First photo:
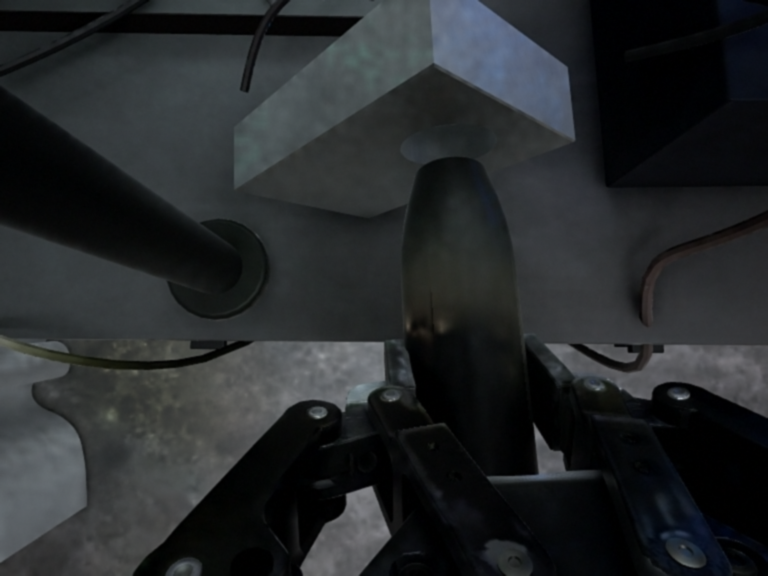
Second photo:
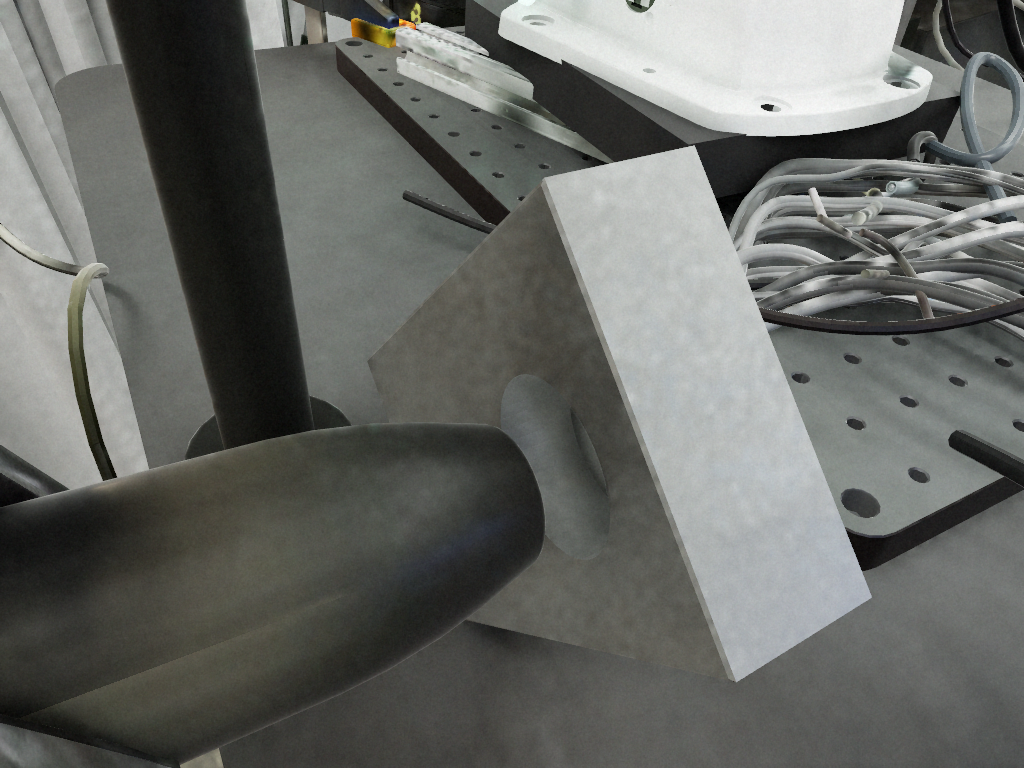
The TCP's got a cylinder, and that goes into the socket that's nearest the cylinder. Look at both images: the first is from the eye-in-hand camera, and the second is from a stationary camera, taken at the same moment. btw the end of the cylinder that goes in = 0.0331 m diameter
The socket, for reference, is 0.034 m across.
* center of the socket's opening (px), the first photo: [448, 146]
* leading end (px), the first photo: [449, 170]
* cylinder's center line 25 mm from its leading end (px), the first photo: [454, 236]
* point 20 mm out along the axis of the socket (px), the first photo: [451, 200]
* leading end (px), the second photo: [509, 492]
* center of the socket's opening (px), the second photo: [550, 467]
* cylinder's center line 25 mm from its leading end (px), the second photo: [374, 539]
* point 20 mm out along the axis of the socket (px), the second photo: [448, 508]
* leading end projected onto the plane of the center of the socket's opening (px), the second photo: [550, 476]
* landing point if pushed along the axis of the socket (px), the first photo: [448, 148]

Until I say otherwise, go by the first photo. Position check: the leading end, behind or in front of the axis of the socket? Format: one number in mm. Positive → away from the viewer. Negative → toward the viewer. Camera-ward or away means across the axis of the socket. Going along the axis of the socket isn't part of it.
2.0

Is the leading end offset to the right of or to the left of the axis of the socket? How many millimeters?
0.1 mm left

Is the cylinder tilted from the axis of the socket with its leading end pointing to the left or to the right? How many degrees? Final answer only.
1° left

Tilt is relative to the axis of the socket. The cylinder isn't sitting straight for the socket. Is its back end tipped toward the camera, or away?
Toward

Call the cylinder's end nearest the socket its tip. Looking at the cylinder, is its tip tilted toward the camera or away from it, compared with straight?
away
